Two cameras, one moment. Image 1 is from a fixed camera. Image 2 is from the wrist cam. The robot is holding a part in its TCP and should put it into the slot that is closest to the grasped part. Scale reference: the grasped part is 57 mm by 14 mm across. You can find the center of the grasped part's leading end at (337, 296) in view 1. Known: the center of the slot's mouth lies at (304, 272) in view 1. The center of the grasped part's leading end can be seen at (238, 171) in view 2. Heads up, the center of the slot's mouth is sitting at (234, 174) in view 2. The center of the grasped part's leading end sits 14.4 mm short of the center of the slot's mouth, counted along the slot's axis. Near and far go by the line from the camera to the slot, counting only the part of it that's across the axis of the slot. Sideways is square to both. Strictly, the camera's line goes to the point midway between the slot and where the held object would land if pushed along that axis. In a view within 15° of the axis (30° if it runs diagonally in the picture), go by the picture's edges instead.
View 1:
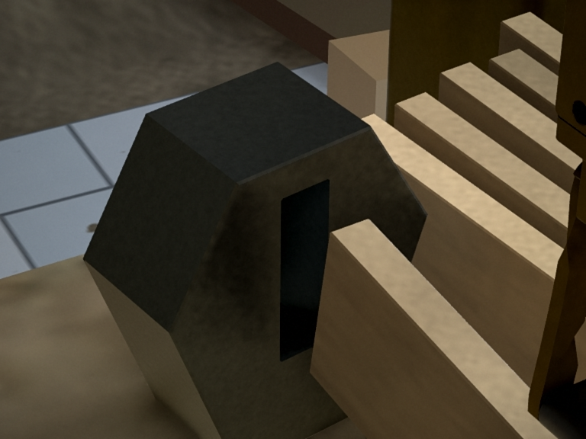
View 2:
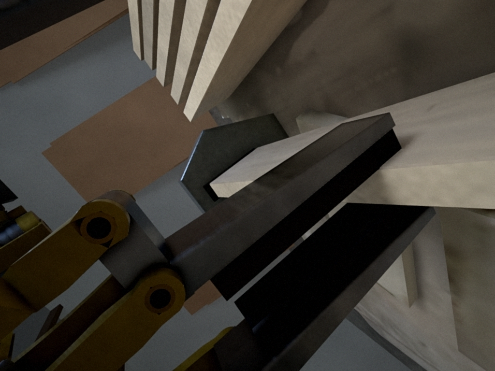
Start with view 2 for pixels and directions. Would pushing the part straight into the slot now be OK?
No. Tilt the part's tail end 9 degrees to the near side, pivoting on its leading end. Shift the part 0.0017 m toward the bottom of the picture. Then push it straight in.
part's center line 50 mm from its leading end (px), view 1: (435, 404)
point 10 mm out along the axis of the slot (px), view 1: (324, 288)
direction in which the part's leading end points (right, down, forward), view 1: [-0.54, -0.59, 0.60]
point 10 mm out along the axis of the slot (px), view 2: (237, 173)
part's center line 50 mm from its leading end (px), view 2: (268, 166)
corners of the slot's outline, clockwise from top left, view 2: (202, 186), (254, 147), (264, 163), (214, 202)
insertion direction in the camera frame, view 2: [-0.30, 0.01, 0.95]
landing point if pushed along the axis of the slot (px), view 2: (234, 172)
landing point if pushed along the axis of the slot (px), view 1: (308, 273)

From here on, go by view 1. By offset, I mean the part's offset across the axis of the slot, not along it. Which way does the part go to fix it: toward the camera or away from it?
Toward the camera, 1.7 mm.

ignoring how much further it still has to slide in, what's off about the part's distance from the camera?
it's too far
